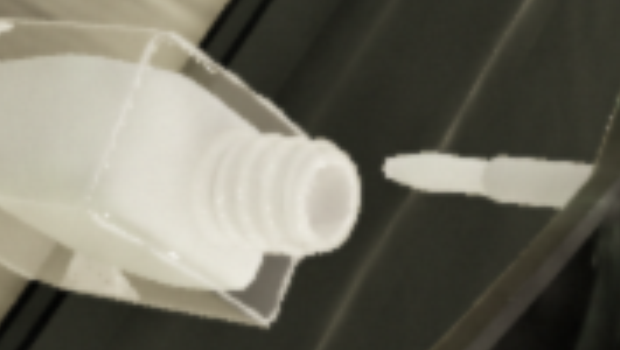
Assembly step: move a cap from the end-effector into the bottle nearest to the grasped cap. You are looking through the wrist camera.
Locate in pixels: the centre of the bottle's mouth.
(330, 200)
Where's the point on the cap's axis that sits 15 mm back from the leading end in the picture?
(523, 181)
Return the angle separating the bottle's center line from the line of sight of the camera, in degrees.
54 degrees
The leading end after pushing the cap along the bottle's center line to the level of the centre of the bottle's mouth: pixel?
(346, 162)
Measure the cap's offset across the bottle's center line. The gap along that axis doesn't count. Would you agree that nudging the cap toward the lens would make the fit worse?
No
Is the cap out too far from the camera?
Yes
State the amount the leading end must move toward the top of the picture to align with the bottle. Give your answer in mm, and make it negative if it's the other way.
-4
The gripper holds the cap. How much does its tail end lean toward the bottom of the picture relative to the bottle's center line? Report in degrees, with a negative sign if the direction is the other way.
-1
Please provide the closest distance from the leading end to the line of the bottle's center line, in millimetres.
4 mm
